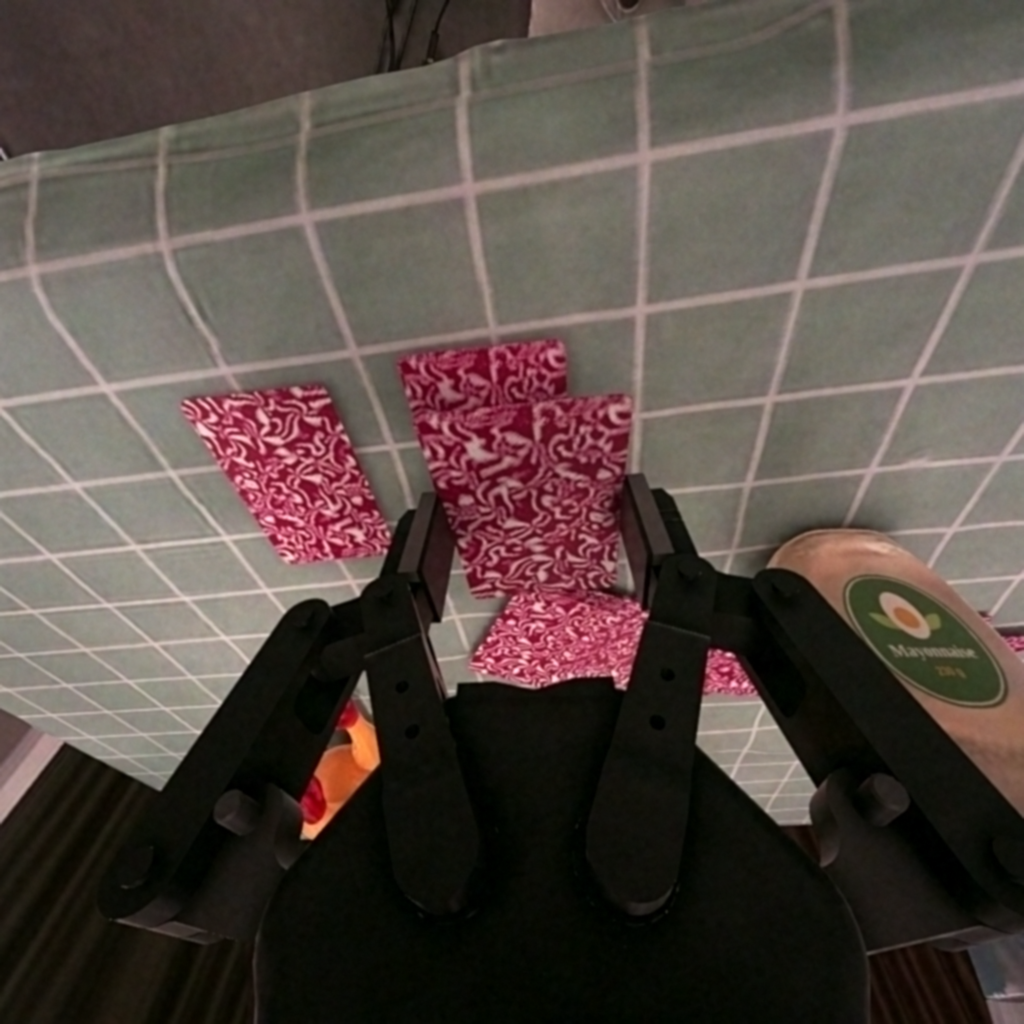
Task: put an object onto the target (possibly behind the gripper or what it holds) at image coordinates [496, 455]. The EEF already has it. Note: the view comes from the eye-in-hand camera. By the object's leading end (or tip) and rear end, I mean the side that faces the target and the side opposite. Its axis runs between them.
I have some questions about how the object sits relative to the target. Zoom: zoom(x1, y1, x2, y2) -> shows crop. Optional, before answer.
zoom(360, 240, 740, 620)
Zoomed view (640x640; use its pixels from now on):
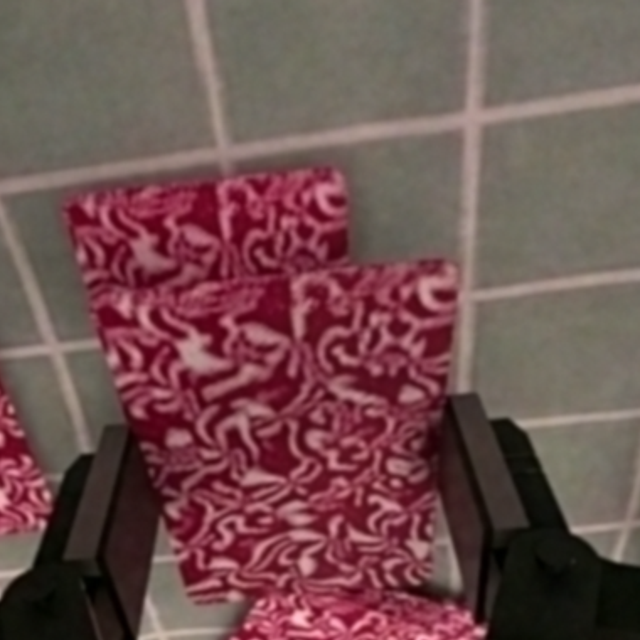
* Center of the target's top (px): (230, 363)
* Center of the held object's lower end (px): (292, 459)
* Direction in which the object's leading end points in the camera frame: [-0.02, -0.73, 0.69]
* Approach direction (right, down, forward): [0.02, -0.65, 0.76]
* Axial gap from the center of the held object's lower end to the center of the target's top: 36 mm
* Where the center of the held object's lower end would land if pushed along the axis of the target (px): (289, 356)
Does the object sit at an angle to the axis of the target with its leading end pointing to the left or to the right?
Left
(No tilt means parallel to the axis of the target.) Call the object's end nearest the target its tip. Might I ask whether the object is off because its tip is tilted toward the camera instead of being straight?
Yes
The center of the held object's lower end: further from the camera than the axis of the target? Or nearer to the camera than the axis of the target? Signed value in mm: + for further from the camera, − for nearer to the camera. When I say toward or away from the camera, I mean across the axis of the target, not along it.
-2
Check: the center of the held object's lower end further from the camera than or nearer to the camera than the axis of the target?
Nearer
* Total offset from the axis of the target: 14 mm
